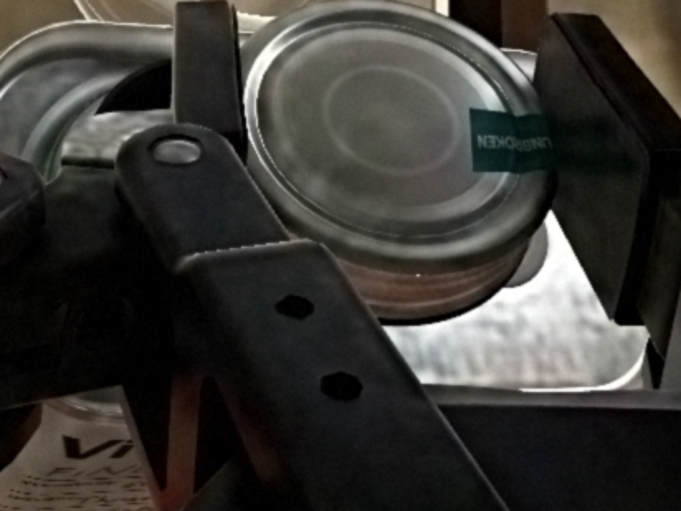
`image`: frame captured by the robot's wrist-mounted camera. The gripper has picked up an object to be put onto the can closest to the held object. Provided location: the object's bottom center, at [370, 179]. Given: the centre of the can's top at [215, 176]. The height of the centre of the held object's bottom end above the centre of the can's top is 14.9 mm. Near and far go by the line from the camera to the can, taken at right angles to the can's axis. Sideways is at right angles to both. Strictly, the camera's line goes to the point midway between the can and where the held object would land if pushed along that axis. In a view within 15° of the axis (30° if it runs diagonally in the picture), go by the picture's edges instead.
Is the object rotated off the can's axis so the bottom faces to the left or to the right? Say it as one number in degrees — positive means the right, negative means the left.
16.5

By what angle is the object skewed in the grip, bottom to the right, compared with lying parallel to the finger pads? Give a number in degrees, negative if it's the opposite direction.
-3.0

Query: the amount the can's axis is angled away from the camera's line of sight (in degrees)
32.0

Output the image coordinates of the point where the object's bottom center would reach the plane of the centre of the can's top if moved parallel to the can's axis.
[325, 222]

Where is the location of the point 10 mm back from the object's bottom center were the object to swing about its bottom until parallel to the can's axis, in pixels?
[404, 146]

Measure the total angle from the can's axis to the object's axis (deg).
16.5
